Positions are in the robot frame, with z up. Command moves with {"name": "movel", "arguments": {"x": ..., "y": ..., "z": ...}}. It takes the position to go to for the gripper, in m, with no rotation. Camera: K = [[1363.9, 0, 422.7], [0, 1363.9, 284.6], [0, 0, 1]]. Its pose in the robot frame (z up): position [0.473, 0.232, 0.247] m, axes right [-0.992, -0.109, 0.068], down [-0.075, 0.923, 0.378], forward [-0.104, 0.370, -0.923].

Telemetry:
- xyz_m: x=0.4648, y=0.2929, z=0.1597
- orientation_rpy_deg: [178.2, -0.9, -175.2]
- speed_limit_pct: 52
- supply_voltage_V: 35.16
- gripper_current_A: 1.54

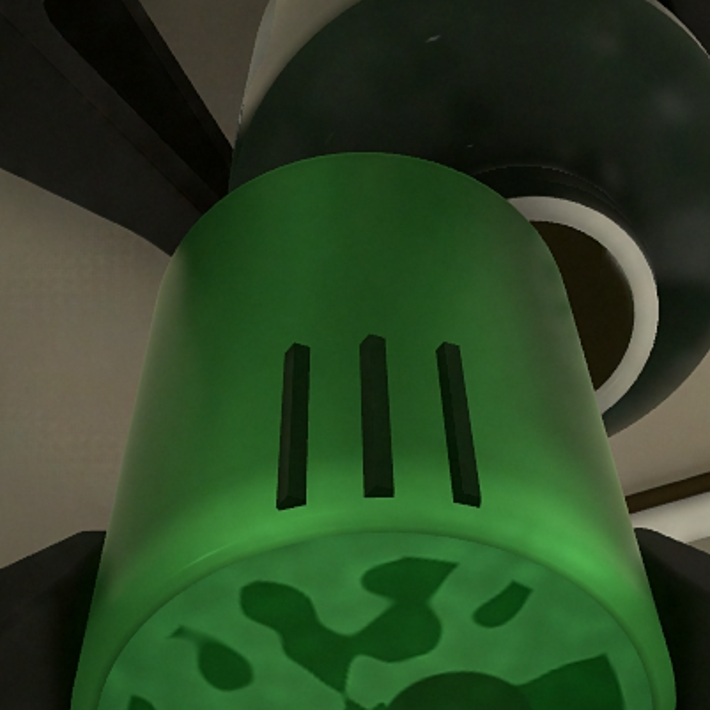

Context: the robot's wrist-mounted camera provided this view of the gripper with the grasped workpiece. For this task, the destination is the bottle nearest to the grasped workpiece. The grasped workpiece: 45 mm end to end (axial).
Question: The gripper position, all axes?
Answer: x=0.4648, y=0.2929, z=0.1597

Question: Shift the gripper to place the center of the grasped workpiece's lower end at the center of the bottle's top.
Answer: {"name": "movel", "arguments": {"x": 0.4487, "y": 0.2938, "z": 0.1524}}
